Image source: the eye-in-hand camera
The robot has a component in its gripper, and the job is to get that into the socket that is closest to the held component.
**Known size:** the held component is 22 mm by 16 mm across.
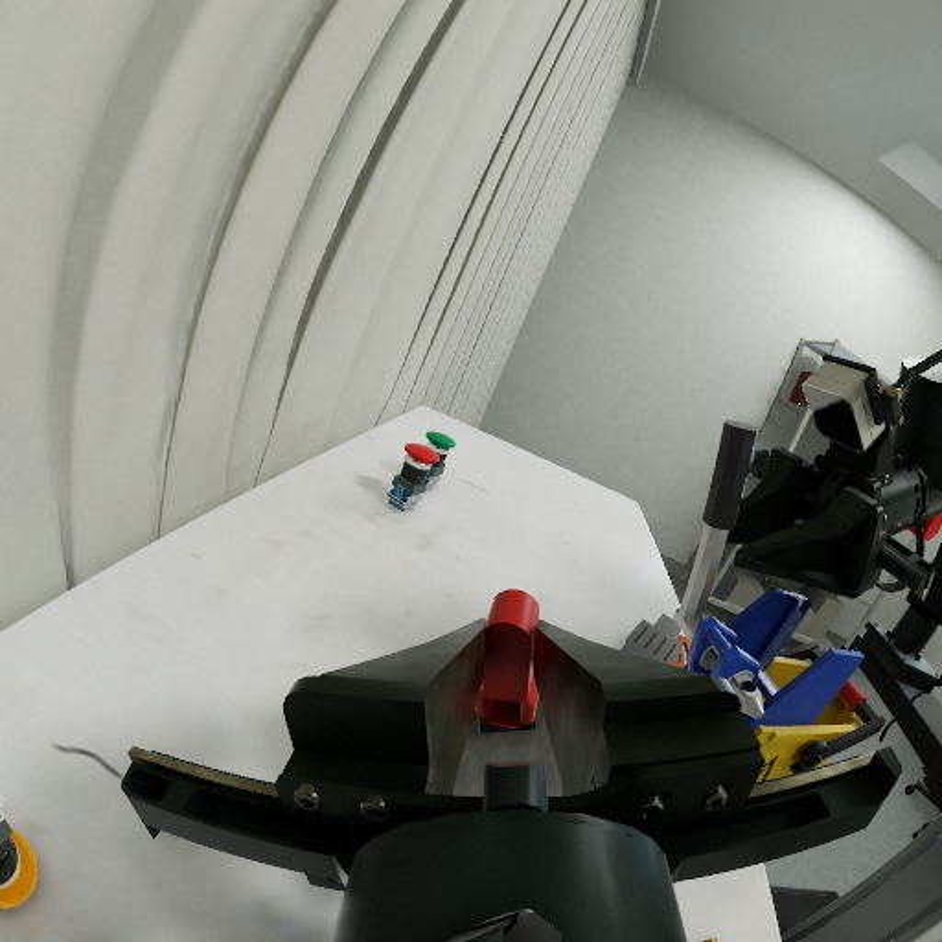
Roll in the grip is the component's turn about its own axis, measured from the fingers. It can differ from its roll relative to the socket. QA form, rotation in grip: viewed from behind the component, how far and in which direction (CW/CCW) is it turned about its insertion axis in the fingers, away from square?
11° CW
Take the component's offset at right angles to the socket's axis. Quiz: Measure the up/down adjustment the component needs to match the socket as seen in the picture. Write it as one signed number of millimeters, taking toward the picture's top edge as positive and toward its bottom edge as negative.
+2.0 mm
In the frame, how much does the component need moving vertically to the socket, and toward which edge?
2.0 mm, toward the top edge
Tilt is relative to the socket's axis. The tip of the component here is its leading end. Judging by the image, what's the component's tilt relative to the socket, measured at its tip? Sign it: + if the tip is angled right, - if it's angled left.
-2°
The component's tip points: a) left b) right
a
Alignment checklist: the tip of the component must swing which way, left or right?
right
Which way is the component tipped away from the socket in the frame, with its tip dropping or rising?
dropping
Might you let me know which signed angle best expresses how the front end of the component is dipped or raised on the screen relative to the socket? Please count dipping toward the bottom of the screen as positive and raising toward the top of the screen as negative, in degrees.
+23°
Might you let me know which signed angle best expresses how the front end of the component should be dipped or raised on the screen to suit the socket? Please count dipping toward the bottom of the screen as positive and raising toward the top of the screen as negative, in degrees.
-23°
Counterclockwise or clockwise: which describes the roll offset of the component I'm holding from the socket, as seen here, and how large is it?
Clockwise, 16°.
